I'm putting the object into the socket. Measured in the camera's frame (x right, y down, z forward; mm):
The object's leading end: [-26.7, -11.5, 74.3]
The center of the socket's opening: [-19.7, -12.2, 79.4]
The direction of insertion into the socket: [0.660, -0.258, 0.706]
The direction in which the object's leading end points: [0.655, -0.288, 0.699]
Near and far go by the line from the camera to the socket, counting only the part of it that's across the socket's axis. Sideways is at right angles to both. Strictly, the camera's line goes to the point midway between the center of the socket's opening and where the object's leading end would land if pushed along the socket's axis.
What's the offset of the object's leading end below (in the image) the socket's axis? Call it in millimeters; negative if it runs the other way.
-1.6

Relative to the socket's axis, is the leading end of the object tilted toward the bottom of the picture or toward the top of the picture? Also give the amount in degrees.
2° up

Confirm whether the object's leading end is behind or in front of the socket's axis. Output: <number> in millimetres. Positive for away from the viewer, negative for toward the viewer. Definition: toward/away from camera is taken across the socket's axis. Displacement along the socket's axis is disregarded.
1.6

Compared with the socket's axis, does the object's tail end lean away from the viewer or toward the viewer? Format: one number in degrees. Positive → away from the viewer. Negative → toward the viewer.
0
